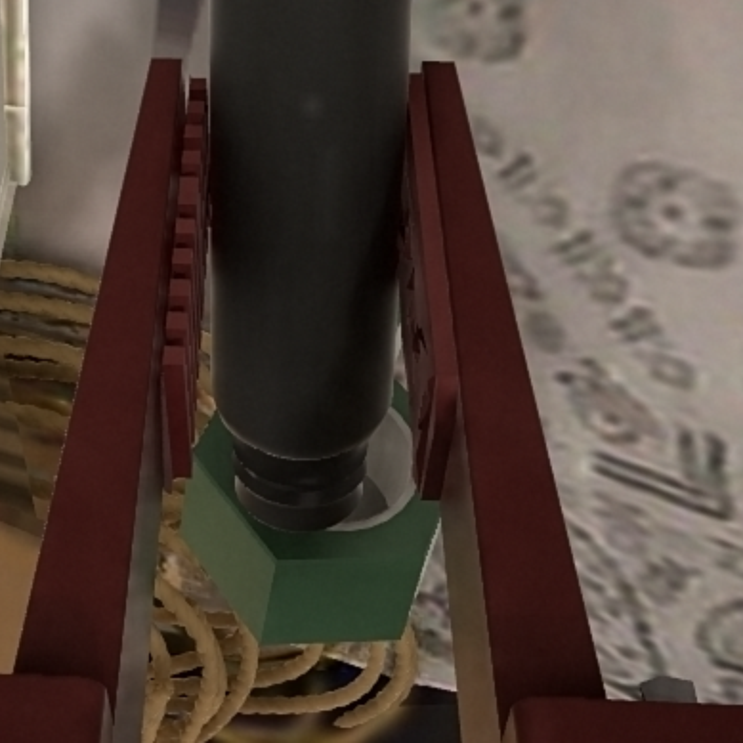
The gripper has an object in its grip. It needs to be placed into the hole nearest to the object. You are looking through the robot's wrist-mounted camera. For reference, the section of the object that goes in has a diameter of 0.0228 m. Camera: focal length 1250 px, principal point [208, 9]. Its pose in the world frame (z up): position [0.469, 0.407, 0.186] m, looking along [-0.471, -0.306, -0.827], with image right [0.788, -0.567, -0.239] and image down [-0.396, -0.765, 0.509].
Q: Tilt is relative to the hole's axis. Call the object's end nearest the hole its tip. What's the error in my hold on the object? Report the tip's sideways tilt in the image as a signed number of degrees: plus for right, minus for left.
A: 9°

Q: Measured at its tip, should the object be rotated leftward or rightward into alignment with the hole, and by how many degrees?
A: Leftward, 9°

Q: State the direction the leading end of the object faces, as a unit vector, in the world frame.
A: [-0.52, -0.83, 0.21]

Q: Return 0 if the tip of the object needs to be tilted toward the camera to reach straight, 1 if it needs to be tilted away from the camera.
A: 1

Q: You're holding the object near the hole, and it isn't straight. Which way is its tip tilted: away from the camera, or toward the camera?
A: toward

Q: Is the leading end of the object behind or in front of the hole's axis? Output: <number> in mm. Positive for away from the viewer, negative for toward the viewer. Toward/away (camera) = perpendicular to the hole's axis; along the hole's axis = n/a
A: -14.3

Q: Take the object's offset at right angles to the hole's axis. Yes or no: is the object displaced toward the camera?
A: Yes

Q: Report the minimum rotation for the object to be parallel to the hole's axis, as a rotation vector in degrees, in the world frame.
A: [9, -8, -9]

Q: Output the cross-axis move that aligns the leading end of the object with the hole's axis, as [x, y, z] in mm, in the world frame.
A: [2.3, -2.0, -14.3]

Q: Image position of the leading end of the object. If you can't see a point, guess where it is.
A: [298, 490]

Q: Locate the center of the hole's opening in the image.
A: [329, 449]

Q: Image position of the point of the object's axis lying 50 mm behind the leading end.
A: [303, 146]

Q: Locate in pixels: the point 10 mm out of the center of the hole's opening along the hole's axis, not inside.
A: [339, 403]

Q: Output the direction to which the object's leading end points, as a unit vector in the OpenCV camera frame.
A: [0.01, 0.94, 0.33]

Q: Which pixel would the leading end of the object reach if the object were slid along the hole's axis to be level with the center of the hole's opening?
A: [290, 527]
